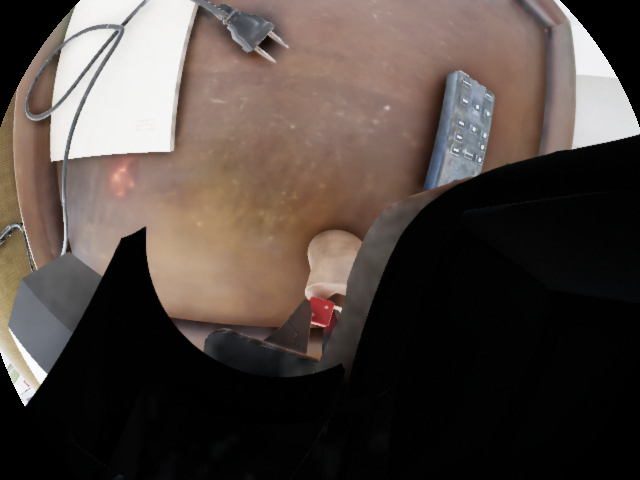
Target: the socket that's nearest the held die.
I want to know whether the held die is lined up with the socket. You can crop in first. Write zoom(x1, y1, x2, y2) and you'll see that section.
zoom(270, 230, 390, 350)
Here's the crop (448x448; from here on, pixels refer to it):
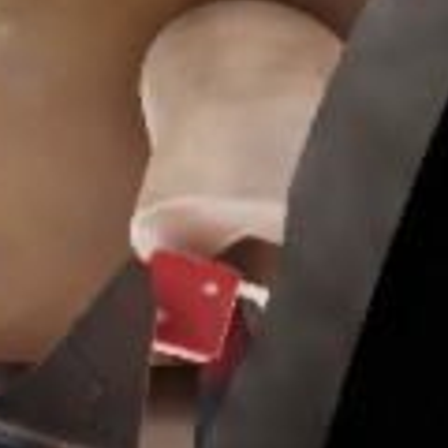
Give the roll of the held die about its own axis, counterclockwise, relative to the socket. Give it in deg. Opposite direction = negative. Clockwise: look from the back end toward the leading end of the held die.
12.3
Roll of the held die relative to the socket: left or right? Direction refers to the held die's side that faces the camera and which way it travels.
left
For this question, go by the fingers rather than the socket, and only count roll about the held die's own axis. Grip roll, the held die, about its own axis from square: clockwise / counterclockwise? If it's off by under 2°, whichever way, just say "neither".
counterclockwise
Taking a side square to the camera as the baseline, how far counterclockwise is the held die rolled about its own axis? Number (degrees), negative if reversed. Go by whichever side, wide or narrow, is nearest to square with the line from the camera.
-3.9
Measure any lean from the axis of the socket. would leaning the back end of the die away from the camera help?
no
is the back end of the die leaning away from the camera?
yes
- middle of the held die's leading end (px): [193, 263]
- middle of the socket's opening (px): [277, 270]
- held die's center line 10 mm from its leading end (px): [175, 324]
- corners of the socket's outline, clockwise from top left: [198, 266], [247, 232], [361, 273], [302, 302]
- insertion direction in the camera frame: [0.23, -0.79, 0.57]
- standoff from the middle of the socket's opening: 2 mm
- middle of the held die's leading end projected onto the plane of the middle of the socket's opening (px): [196, 253]
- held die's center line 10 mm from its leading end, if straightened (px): [178, 323]
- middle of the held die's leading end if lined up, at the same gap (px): [275, 280]
